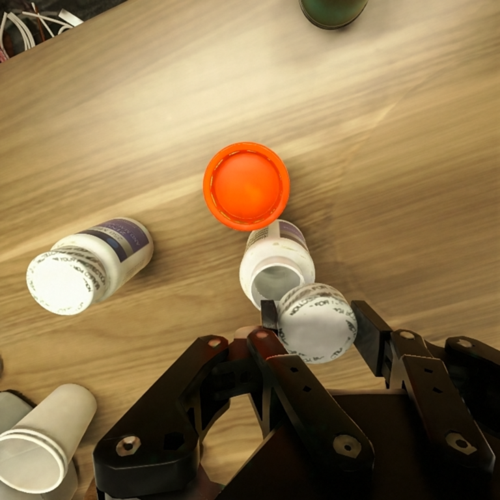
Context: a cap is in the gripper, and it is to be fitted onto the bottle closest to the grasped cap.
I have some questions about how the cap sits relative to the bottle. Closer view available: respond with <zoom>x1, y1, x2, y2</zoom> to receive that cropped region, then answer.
<zoom>200, 220, 440, 460</zoom>
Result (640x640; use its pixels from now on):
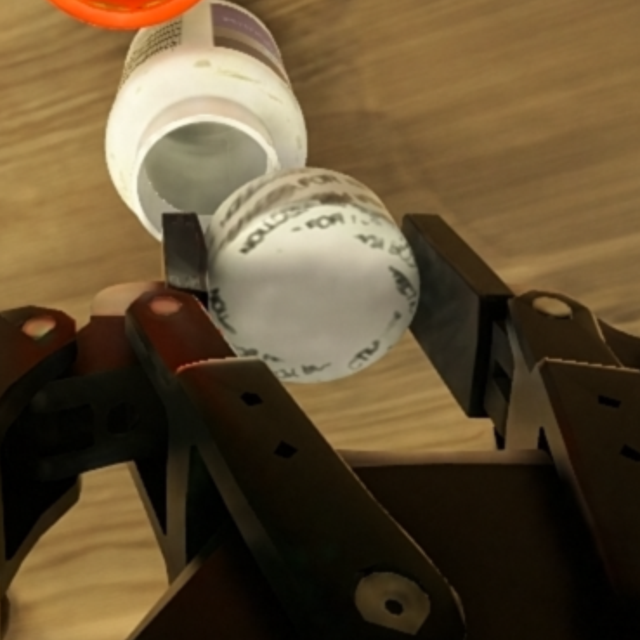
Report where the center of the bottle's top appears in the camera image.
(206, 187)
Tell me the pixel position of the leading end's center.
(297, 249)
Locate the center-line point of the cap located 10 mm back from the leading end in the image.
(307, 278)
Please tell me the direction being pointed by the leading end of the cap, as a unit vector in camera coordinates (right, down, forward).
[0.00, -0.35, 0.94]
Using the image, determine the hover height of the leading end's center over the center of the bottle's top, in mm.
2.8
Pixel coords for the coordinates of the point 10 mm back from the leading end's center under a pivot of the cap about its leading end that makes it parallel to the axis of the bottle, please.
(303, 275)
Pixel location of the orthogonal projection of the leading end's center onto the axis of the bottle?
(206, 193)
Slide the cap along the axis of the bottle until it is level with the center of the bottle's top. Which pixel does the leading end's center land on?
(295, 242)
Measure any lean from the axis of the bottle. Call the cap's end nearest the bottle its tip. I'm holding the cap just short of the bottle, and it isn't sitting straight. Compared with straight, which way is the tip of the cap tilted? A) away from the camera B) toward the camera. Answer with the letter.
B
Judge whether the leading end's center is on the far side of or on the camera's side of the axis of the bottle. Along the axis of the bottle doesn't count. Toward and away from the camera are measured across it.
far side
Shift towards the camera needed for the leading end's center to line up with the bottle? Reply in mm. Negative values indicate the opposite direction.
14.8
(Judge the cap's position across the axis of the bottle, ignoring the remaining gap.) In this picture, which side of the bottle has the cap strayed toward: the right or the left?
It has strayed toward the right.
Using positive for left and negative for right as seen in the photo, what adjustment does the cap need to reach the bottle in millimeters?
+16.2 mm
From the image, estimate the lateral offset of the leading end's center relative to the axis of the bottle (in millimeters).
21.9
